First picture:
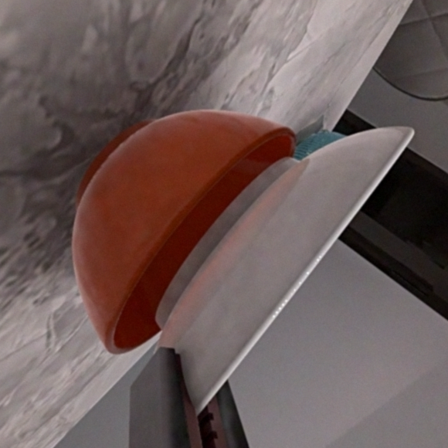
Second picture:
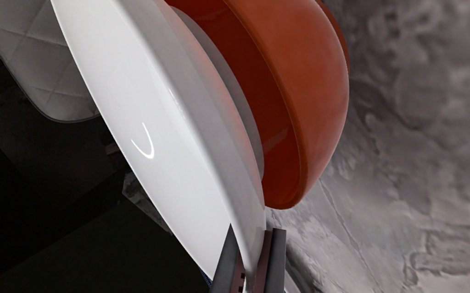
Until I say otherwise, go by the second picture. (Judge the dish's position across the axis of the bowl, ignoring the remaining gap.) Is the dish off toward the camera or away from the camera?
away from the camera
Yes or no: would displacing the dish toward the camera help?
Yes
